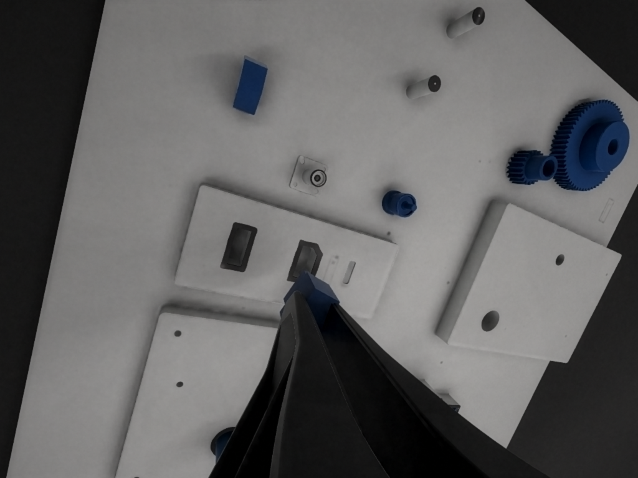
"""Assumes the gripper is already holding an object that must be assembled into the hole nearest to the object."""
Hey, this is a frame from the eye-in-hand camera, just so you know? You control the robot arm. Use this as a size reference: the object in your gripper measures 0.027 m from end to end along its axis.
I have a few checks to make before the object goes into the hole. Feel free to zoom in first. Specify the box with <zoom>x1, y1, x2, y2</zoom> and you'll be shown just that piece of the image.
<zoom>240, 210, 350, 320</zoom>
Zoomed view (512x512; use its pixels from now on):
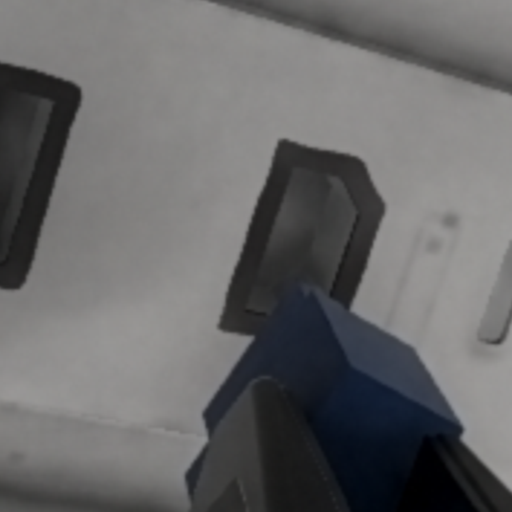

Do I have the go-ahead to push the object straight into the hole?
No. Swing the object's rear end 5.2° to the right, pivoting on its leading end. Move the object 10 mm to the right and 3 mm toward the top of the picture. Then push it straight in.

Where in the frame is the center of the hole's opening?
x=307, y=248

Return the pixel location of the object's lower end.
x=280, y=363

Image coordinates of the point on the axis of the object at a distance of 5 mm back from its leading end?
x=289, y=385

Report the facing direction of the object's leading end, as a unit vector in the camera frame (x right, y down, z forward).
[-0.23, -0.26, 0.94]

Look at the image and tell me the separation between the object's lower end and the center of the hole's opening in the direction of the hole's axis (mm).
23

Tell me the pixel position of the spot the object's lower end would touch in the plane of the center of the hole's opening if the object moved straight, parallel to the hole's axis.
x=228, y=284

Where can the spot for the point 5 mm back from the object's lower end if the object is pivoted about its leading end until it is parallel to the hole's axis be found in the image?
x=293, y=384
